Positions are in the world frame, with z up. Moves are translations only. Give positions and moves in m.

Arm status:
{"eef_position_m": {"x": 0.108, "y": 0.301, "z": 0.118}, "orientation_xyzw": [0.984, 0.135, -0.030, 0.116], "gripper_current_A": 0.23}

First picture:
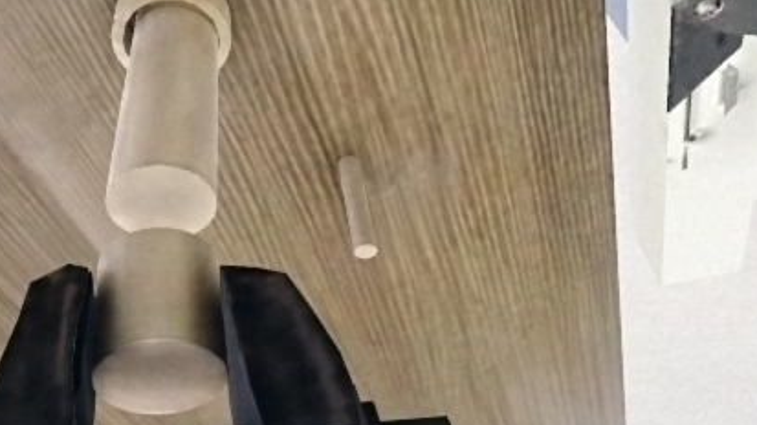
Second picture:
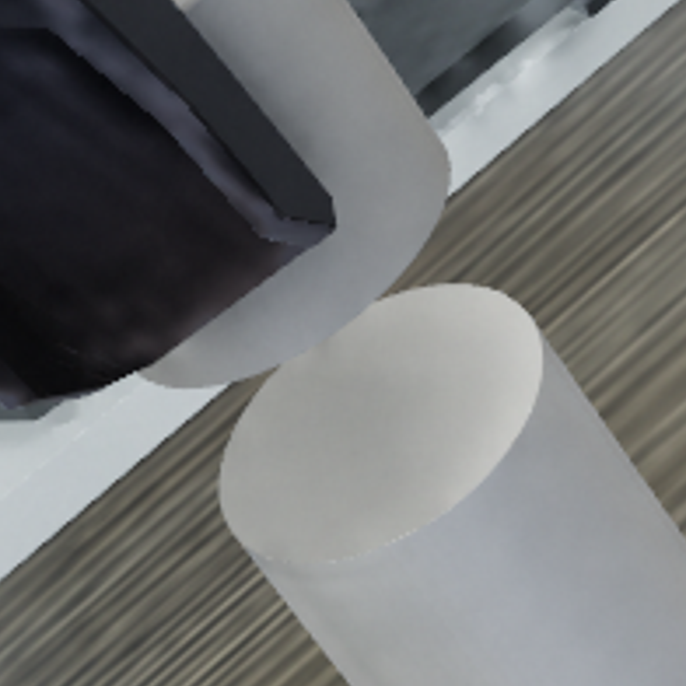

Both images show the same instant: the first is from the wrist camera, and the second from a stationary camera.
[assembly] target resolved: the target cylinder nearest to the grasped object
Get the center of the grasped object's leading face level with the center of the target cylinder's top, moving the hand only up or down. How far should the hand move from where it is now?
{"x": 0.000, "y": 0.000, "z": -0.018}

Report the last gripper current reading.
0.23 A
